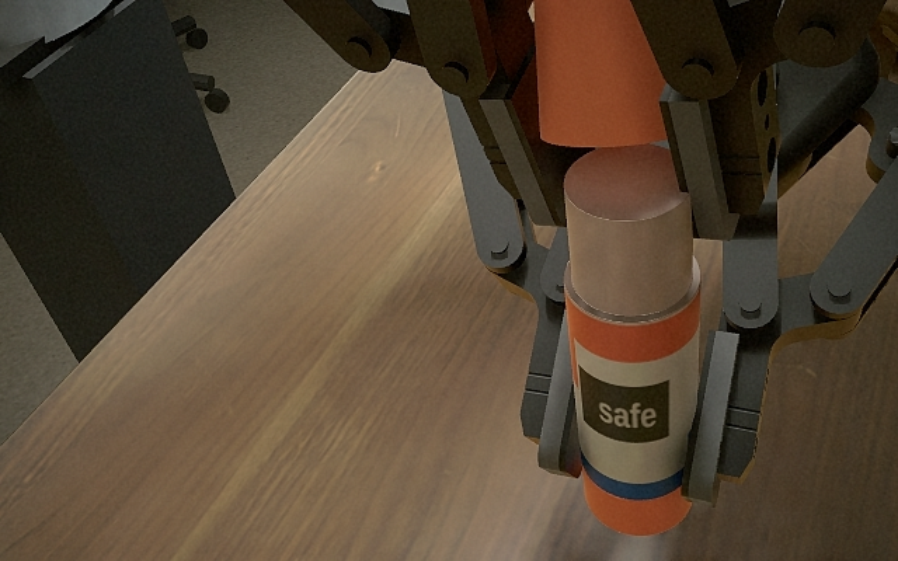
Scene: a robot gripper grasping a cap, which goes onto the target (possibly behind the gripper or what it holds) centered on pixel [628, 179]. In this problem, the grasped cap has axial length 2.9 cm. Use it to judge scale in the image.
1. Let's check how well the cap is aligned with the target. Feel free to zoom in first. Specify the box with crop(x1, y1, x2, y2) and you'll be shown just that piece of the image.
crop(500, 0, 820, 320)
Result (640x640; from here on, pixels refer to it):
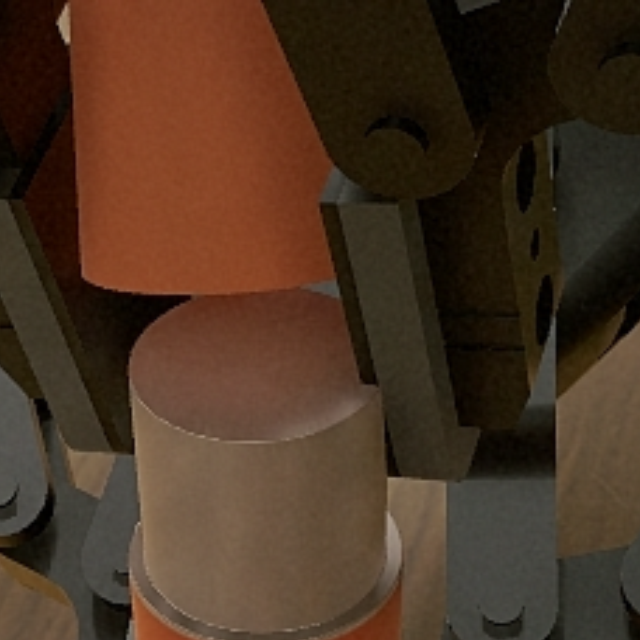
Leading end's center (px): (227, 264)
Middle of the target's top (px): (257, 359)
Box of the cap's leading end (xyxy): [81, 237, 377, 295]
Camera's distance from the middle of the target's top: 18.2 cm
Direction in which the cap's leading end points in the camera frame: [0.09, 0.94, 0.32]
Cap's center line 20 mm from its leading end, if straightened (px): (219, 70)

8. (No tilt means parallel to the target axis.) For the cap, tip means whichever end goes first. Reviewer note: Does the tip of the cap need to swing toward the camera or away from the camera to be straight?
The tip needs to swing 23° away from the camera.

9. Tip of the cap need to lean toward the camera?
No

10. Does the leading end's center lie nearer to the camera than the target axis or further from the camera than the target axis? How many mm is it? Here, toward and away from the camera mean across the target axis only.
Further, 6.2 mm

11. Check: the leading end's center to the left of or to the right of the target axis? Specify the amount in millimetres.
Left, 2.4 mm
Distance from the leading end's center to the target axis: 6.6 mm
